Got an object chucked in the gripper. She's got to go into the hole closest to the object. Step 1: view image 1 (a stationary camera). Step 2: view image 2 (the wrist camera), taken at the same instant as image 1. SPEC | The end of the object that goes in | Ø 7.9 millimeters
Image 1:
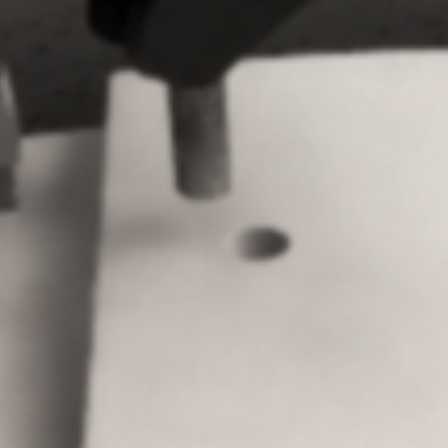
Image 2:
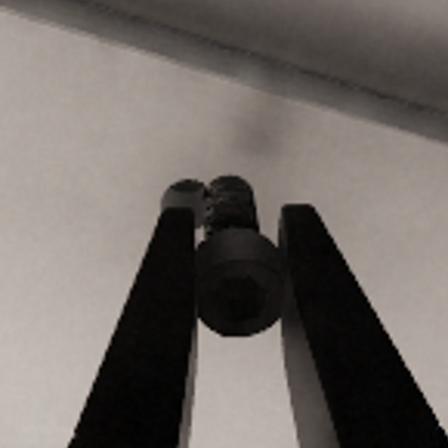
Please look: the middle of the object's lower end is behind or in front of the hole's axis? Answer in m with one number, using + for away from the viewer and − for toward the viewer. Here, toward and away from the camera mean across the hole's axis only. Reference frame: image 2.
-0.0047
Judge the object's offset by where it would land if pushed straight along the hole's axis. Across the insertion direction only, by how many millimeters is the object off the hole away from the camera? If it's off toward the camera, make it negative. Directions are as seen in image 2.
-4.7 mm
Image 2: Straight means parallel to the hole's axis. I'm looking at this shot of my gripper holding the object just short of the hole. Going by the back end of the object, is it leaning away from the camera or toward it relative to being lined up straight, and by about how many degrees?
Away from the camera, 2°
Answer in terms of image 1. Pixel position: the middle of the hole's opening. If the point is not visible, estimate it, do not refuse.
[257, 242]
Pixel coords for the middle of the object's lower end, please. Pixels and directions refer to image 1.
[203, 188]
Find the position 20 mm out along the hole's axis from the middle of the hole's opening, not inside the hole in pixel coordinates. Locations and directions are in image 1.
[247, 114]
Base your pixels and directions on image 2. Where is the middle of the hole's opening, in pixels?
[188, 205]
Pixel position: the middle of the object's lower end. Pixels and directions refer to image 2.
[227, 195]
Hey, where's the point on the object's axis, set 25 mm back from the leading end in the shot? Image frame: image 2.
[238, 285]
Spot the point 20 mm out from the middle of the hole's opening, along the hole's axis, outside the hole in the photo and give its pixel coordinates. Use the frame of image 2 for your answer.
[192, 267]
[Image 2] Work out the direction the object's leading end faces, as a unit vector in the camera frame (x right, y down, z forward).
[-0.02, -0.42, 0.91]
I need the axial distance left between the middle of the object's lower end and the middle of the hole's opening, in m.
0.0074 m
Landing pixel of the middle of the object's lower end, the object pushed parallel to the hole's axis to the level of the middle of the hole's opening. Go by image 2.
[224, 175]
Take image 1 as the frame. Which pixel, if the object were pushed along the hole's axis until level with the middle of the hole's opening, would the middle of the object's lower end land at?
[208, 233]
